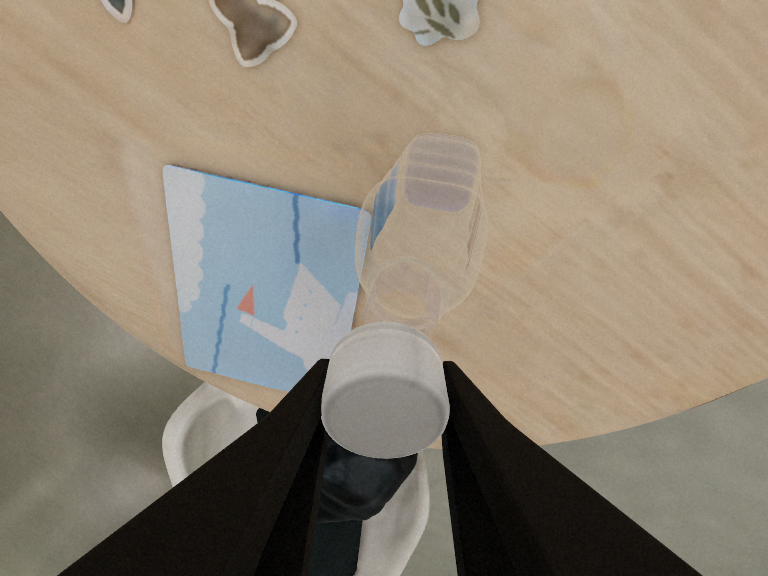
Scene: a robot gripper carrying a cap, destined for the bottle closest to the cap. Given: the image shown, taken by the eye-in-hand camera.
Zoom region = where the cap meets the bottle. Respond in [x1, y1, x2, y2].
[290, 270, 500, 480]
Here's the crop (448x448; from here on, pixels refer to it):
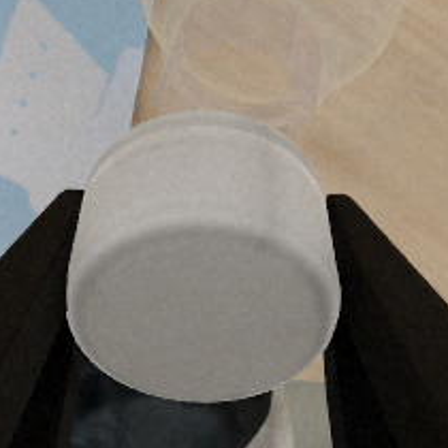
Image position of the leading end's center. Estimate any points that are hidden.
(204, 196)
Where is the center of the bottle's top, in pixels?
(231, 105)
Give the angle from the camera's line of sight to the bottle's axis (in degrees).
36°
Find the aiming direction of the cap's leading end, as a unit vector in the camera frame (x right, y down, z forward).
[0.02, -0.51, 0.86]
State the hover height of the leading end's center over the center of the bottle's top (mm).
25 mm
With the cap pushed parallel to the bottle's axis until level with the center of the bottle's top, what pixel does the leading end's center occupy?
(232, 95)
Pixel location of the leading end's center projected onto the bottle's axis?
(203, 207)
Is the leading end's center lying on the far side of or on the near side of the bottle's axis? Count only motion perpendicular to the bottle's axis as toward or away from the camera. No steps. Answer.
Near side
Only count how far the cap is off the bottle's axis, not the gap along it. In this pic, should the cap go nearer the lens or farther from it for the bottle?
Farther
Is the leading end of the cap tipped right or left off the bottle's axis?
Left
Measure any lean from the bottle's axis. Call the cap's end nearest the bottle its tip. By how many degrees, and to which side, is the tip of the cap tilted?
10° to the left
